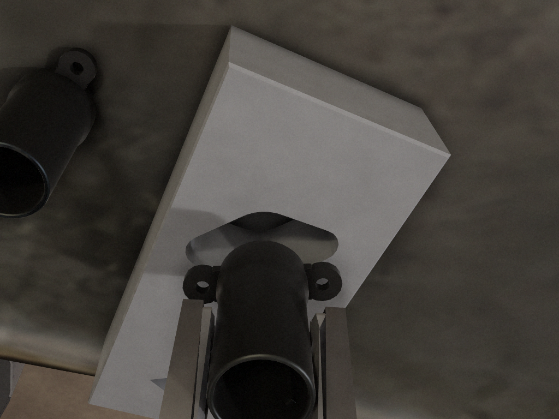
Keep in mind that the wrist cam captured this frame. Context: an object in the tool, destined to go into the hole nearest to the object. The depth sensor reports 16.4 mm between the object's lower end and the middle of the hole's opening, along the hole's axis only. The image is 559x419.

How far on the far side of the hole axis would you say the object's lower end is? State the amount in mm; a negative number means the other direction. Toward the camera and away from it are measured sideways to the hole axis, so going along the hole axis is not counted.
-2
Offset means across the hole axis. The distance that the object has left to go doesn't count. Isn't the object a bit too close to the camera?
Yes
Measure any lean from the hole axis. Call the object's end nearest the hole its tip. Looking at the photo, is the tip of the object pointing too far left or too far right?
It's pointing too far right.
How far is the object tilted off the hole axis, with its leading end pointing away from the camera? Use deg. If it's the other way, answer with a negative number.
10
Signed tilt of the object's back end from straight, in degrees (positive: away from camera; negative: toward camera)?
-10°
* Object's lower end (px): [262, 280]
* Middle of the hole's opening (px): [262, 248]
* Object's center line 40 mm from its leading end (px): [261, 382]
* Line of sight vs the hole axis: 38°
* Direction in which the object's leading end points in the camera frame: [-0.02, -0.41, 0.91]
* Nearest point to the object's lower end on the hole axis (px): [263, 285]
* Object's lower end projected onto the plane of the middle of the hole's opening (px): [261, 243]
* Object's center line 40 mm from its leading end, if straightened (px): [267, 406]
